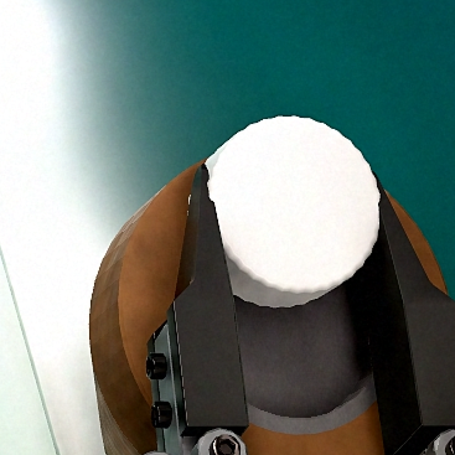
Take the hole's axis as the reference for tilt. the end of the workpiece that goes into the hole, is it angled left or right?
right
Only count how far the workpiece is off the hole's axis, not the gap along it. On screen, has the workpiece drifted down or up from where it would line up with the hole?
Up
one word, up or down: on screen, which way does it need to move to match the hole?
down
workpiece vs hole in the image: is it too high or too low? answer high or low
high
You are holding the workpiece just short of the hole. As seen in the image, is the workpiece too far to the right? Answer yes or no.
No
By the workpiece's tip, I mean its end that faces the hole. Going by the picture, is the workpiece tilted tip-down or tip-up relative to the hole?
tip-up
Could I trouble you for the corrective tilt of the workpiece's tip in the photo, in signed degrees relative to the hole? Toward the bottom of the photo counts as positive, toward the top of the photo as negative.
+3°
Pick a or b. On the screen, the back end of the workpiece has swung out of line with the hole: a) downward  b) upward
a
